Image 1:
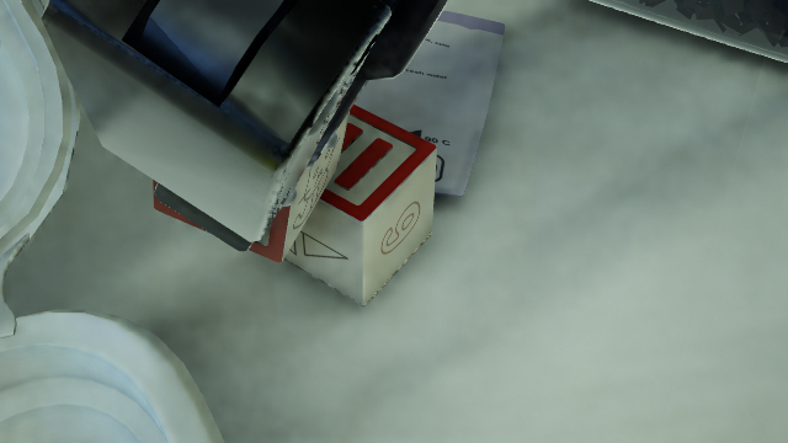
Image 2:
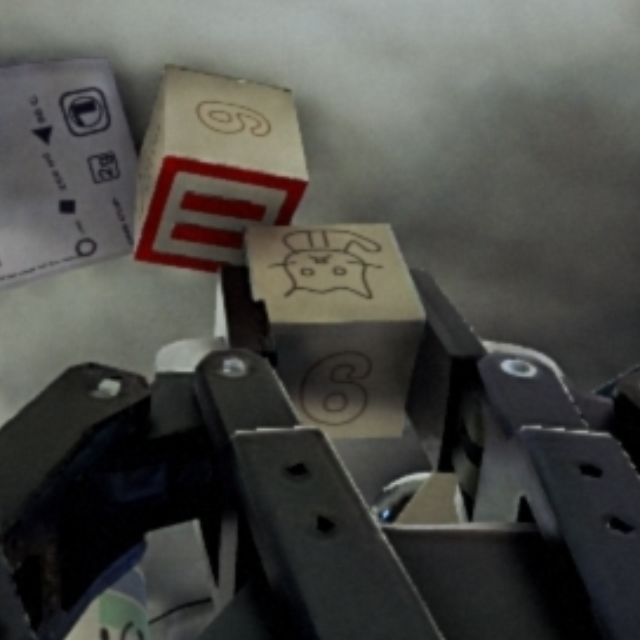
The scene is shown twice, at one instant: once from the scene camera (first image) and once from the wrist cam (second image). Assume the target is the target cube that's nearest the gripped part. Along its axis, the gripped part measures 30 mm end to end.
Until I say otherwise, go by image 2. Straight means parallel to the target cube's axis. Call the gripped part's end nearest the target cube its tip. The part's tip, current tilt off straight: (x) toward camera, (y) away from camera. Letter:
y

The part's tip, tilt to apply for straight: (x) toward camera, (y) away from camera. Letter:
x

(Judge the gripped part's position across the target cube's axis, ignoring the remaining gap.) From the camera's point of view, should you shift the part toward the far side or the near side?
The near side

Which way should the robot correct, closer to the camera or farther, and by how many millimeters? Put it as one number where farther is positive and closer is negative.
-17.7 mm

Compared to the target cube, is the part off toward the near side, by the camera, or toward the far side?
Toward the far side, 17.7 mm.

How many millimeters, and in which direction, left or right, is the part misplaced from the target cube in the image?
17.6 mm, right

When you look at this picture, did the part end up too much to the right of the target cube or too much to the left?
right

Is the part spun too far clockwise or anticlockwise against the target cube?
anticlockwise

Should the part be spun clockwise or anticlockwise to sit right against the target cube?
clockwise
